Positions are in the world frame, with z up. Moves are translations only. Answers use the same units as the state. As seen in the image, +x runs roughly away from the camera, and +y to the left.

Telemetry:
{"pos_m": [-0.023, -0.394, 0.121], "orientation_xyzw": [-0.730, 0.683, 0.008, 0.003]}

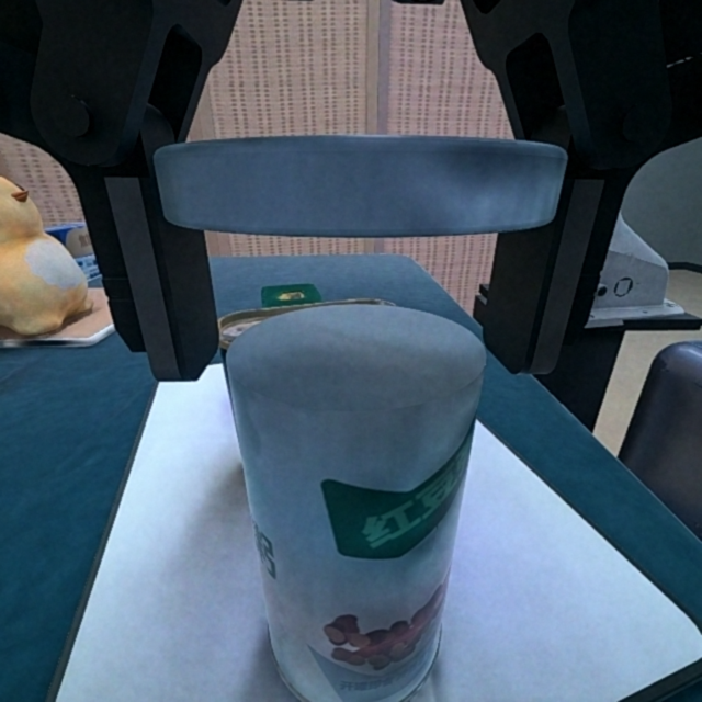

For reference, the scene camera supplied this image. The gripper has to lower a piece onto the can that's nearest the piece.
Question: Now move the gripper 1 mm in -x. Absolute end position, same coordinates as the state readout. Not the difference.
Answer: [-0.024, -0.394, 0.121]
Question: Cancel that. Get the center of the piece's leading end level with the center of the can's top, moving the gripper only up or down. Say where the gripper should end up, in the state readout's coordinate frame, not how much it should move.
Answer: [-0.023, -0.394, 0.089]
